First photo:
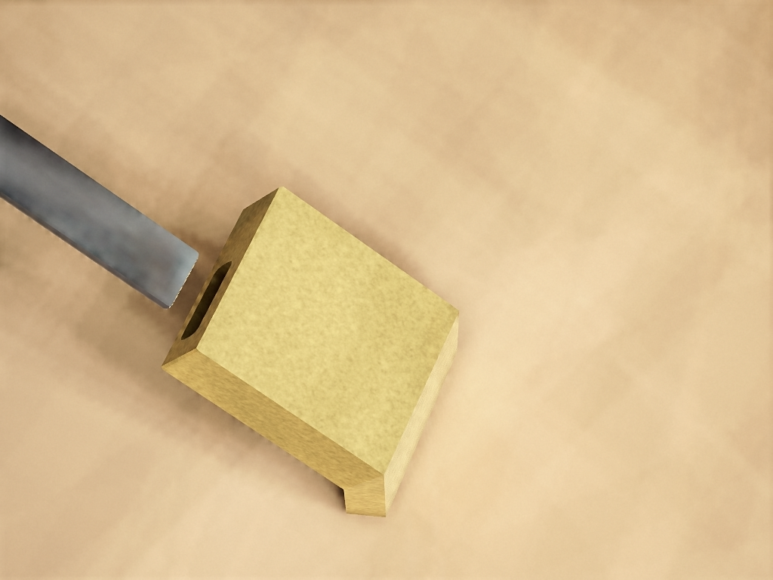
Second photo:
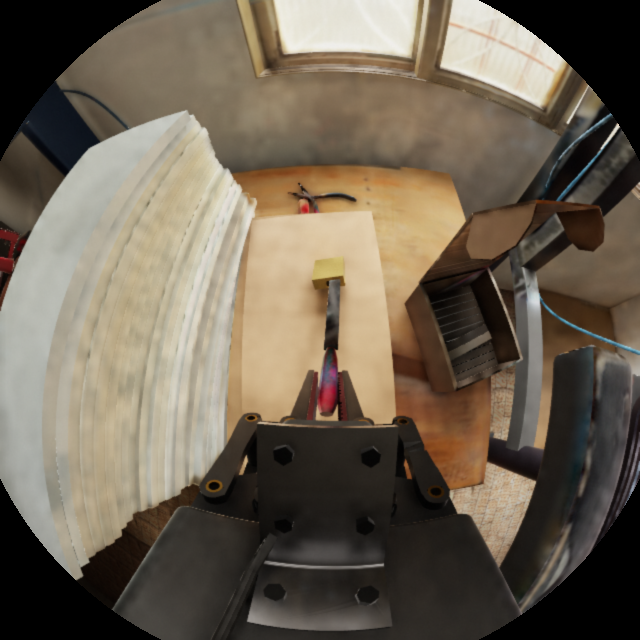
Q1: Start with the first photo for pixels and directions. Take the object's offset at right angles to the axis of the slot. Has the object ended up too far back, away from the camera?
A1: No
